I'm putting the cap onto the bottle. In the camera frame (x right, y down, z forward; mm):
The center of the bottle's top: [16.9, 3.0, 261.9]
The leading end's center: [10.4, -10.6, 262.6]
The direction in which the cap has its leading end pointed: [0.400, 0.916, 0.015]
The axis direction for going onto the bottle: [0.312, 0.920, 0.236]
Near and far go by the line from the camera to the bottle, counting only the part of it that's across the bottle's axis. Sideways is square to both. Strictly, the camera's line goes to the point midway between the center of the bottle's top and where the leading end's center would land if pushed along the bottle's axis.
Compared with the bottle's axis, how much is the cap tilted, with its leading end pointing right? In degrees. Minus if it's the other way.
6
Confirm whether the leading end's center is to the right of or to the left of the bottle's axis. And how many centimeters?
0.21 cm left
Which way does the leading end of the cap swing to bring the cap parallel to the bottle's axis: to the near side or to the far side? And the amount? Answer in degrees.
12 deg to the far side
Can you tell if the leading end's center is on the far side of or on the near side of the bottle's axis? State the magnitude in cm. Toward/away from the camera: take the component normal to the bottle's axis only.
0.41 cm to the far side
